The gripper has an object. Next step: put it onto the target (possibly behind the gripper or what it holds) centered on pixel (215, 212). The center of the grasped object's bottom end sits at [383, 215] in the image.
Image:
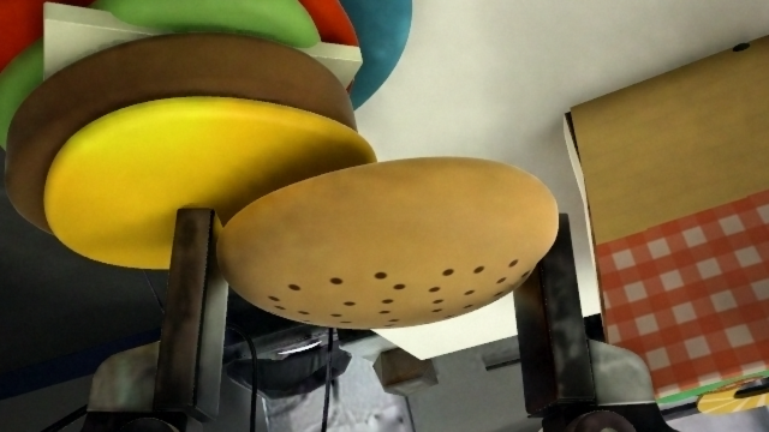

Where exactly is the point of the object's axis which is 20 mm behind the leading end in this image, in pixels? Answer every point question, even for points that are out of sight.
[394, 309]

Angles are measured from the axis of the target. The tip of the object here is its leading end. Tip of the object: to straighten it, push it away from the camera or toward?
Away

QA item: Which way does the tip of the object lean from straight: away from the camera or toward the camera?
The tip leans 2° toward the camera.

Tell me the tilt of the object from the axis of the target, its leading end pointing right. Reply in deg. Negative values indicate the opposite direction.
+6

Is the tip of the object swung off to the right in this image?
Yes.

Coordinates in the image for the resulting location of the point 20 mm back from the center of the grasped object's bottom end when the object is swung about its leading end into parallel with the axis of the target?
[405, 307]

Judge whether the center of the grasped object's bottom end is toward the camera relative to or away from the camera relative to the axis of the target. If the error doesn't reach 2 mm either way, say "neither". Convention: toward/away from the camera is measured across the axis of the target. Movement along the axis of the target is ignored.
away

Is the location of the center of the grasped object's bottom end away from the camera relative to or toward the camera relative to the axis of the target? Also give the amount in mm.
away, 4 mm

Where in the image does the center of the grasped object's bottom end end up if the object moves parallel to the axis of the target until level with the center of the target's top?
[377, 190]

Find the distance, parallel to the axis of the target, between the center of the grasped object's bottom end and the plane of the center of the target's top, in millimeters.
6 mm
